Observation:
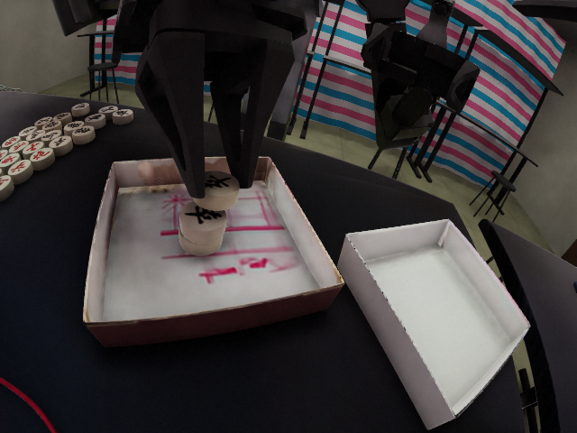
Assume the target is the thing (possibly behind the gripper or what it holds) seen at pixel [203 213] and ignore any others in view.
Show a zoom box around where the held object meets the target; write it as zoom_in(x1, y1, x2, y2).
zoom_in(150, 150, 280, 280)
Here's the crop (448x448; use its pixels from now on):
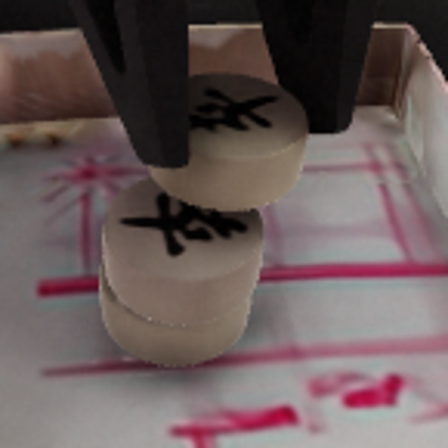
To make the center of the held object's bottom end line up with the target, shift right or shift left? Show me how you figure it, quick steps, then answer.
Lower end at x=224, y=164, target at x=183, y=221
Gap along the axis ≈ 3.3 mm
Pushed straight on, it lands at x=223, y=179
Its miss has a component of 37.2 px right
Scale that way ≈ 5.96 px/mm
Offset = 37.2 / 5.96 = 6.2 mm
=> left
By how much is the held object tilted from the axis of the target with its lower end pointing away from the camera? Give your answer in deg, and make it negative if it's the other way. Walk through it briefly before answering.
If it were straight, the held object would be seen about 52° from end-on
It's seen about 55° from end-on
Its upper end leans 55 - 52 = 3° away from the camera, so its lower end points towards the camera
=> -3
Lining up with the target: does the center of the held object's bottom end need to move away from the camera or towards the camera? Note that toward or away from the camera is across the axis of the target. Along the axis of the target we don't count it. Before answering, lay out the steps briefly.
Lower end at x=224, y=164, target at x=183, y=221
Gap along the axis ≈ 3.3 mm
Pushed straight on, it lands at x=223, y=179
Its miss has a component of 44.0 px away from the camera
Scale that way ≈ 3.95 px/mm
Offset = 44.0 / 3.95 = 11.1 mm
=> towards
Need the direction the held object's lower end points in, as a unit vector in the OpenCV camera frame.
[-0.24, 0.77, 0.59]
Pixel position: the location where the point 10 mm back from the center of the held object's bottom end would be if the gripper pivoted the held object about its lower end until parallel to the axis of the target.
x=228, y=115
